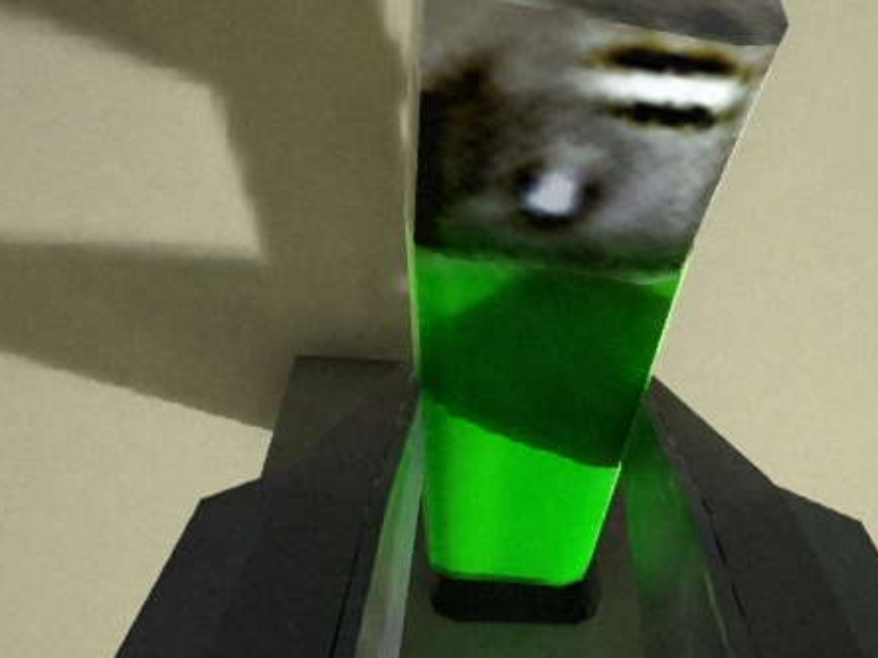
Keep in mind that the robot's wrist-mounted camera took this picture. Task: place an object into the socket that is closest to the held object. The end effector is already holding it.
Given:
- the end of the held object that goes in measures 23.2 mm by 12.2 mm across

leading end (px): (508, 542)
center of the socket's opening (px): (515, 578)
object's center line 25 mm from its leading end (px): (523, 446)
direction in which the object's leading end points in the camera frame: [-0.10, 0.63, 0.77]
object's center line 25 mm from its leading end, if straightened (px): (526, 418)
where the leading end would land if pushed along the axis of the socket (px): (504, 572)

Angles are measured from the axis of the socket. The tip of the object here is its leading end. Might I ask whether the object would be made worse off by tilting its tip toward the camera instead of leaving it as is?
No

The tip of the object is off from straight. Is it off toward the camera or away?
away

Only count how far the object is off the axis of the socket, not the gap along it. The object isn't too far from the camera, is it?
Yes, it is.

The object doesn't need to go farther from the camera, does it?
No, it doesn't.

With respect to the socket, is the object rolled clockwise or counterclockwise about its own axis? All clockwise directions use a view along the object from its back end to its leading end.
clockwise

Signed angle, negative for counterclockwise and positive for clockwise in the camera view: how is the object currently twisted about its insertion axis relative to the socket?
3°

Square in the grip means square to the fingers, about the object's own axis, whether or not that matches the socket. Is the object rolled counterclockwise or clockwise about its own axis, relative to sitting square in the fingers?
clockwise
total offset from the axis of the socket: 1.9 mm
